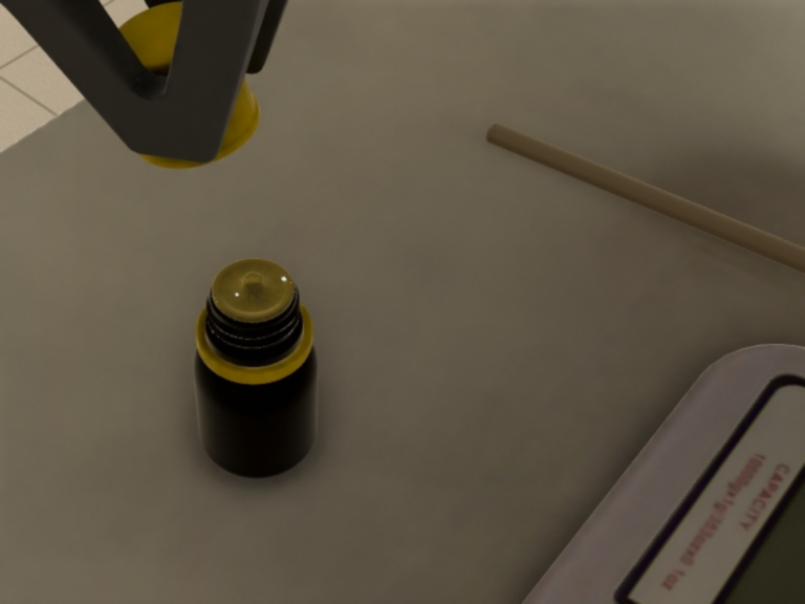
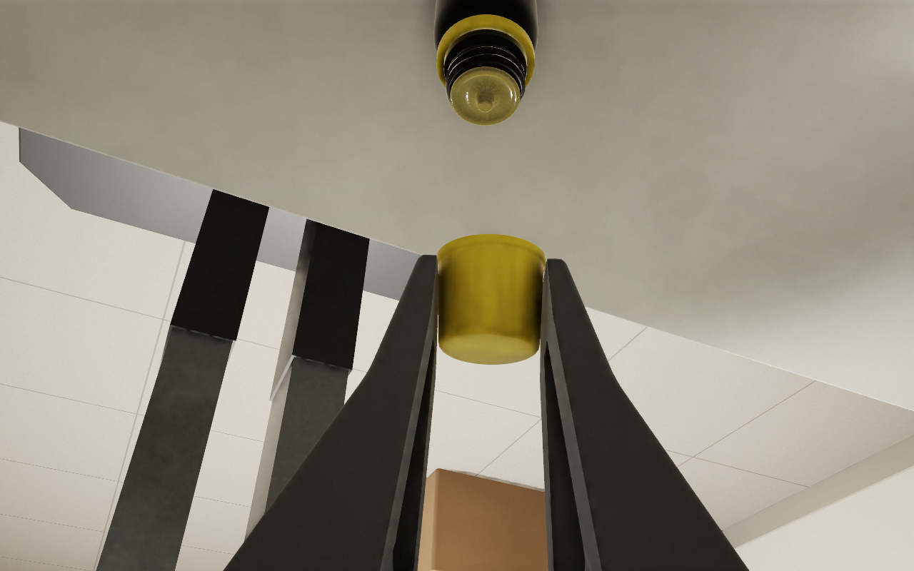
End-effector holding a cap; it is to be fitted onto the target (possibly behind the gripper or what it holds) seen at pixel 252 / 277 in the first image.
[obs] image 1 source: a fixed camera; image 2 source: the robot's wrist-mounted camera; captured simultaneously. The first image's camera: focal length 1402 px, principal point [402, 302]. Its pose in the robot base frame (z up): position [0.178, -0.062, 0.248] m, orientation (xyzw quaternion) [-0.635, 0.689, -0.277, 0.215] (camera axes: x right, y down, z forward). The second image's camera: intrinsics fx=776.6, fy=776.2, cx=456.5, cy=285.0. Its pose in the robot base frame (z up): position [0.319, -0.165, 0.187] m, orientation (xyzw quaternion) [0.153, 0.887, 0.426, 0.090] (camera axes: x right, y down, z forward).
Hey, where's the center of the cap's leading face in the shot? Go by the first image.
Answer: [197, 127]
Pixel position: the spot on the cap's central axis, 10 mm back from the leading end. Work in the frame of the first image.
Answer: [180, 79]
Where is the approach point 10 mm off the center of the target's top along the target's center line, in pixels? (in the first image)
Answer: [251, 241]
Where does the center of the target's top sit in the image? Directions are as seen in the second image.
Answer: [485, 106]
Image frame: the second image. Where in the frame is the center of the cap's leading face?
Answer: [491, 259]
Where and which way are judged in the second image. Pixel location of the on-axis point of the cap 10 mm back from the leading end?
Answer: [489, 305]
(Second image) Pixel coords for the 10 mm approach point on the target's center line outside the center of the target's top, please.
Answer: [484, 137]
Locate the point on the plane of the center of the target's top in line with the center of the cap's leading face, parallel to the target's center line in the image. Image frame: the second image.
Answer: [491, 135]
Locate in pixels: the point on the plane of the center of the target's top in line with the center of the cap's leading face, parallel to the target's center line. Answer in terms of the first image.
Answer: [208, 274]
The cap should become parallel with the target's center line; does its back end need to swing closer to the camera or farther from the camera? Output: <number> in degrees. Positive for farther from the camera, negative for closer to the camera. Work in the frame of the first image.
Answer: -6
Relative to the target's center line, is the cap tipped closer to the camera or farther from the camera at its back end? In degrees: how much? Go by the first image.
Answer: 6° farther
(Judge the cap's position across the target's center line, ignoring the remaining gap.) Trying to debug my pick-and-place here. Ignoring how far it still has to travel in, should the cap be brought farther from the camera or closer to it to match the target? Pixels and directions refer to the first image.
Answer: Closer
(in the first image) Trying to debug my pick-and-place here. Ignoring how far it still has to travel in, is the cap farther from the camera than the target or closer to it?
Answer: Farther
